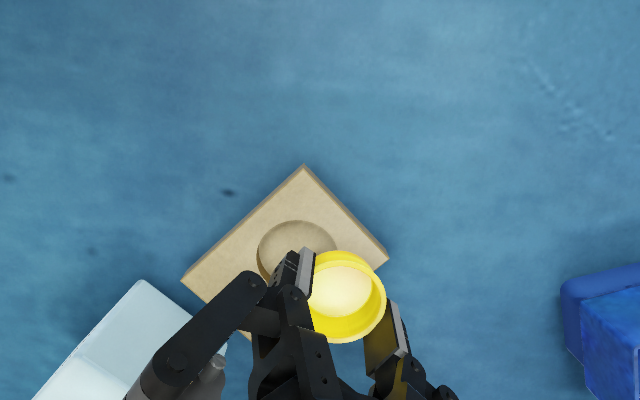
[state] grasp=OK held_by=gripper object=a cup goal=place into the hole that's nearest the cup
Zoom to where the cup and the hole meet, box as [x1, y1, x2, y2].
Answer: [210, 120, 490, 400]
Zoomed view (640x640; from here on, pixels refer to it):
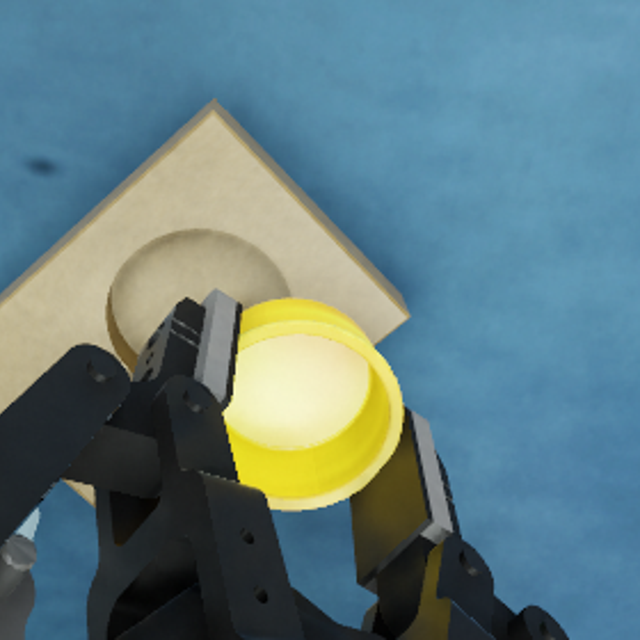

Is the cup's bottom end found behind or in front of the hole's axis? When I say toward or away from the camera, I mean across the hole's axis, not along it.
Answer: Behind
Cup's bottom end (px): (289, 376)
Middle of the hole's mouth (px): (199, 316)
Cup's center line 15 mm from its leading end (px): (294, 411)
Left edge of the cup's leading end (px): (202, 378)
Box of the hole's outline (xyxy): [105, 229, 293, 399]
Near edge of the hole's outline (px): (196, 228)
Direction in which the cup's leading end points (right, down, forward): [-0.02, -0.30, 0.95]
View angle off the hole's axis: 26°
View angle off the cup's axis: 30°
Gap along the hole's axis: 12.8 mm
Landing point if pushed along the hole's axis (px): (286, 350)
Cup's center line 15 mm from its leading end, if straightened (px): (293, 410)
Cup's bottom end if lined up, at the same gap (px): (197, 341)
